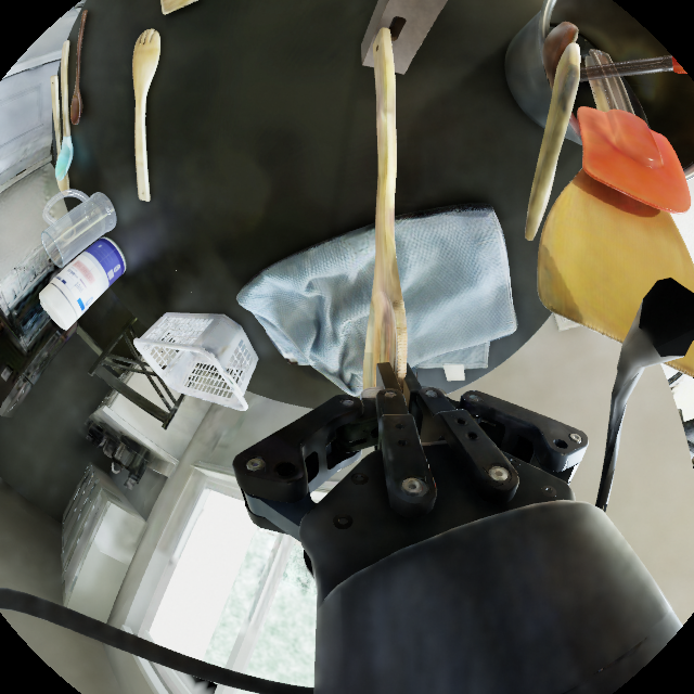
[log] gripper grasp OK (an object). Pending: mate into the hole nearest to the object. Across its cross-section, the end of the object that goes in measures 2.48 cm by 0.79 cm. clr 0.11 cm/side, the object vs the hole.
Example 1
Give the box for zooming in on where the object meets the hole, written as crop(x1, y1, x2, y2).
crop(320, 0, 460, 140)
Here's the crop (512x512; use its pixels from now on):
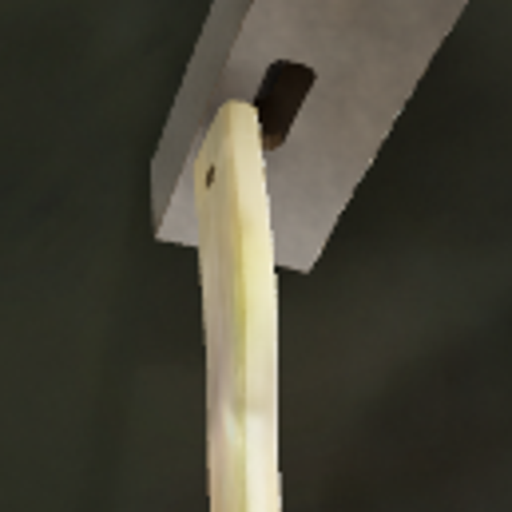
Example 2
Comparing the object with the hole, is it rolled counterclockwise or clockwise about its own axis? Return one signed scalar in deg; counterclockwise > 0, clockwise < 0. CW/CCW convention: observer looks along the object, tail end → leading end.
0
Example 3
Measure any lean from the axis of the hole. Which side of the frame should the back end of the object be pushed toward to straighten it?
Right
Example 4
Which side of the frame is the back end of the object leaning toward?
Left
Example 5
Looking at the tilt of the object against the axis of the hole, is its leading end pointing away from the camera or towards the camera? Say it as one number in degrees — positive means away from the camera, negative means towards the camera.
-9
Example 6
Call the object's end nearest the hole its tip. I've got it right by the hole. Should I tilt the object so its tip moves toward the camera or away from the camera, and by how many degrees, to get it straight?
Tip away from the camera, 9°
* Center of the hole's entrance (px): [275, 106]
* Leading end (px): [224, 132]
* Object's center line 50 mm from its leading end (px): [231, 281]
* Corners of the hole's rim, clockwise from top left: [273, 56], [320, 69], [277, 154], [234, 143]
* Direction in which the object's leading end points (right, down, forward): [0.02, -0.99, -0.16]
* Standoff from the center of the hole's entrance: 9.1 mm
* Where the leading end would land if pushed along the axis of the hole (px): [222, 114]
